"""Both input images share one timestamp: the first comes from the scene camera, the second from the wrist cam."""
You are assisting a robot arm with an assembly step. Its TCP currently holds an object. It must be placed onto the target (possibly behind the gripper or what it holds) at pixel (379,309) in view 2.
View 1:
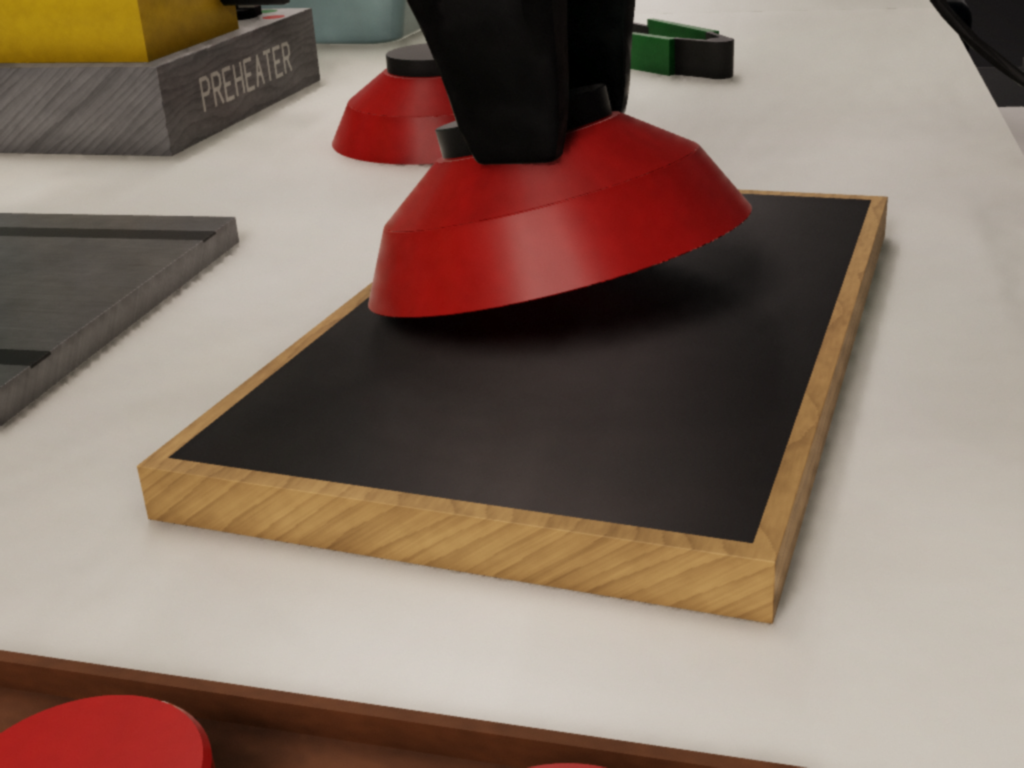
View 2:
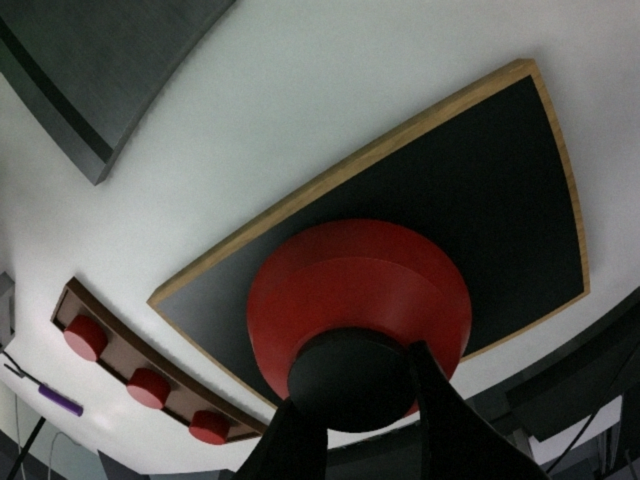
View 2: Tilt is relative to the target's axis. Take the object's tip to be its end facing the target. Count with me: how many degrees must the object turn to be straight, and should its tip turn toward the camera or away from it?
14.5 degrees, toward the camera.
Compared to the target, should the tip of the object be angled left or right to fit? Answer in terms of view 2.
Left.
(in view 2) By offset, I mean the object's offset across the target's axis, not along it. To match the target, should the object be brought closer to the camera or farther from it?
Farther
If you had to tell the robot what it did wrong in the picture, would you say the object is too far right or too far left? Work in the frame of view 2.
I'd say it's too far left.
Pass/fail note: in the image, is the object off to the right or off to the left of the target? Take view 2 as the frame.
Off to the left
